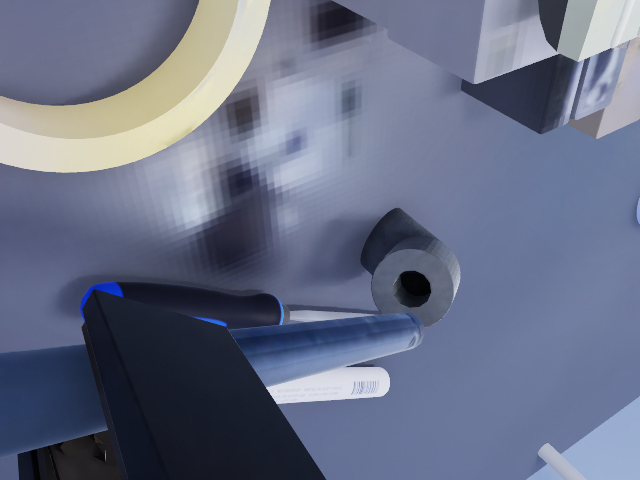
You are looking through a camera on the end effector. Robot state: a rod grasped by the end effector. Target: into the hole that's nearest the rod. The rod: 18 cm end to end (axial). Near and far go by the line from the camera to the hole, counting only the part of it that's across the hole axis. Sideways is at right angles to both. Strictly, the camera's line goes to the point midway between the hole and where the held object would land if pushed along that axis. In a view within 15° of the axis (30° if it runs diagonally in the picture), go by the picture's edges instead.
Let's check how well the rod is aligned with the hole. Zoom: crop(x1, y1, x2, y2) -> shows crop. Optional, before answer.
crop(290, 230, 480, 420)
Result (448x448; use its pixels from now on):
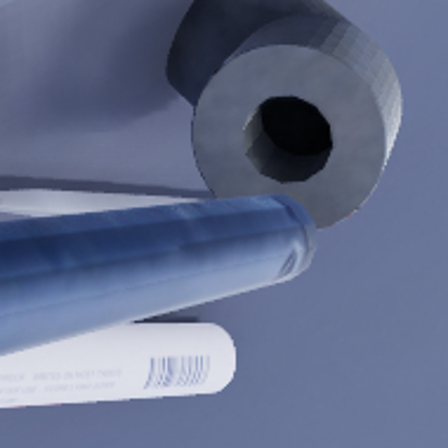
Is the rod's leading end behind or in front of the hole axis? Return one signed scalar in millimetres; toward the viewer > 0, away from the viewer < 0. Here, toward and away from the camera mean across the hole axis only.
-8.5
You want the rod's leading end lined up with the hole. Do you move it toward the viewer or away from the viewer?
Toward
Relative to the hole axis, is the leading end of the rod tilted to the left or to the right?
Right
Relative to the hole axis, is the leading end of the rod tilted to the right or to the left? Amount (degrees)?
Right, 15.0°
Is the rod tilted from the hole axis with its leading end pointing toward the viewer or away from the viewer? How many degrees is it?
Away, 8.0°
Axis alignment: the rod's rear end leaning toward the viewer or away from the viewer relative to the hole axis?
Toward
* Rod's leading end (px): [275, 237]
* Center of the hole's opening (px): [287, 139]
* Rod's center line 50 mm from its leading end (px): [152, 259]
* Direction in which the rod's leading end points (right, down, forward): [0.45, 0.07, 0.89]
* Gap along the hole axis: 21.8 mm
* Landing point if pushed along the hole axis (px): [296, 198]
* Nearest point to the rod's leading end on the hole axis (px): [265, 173]
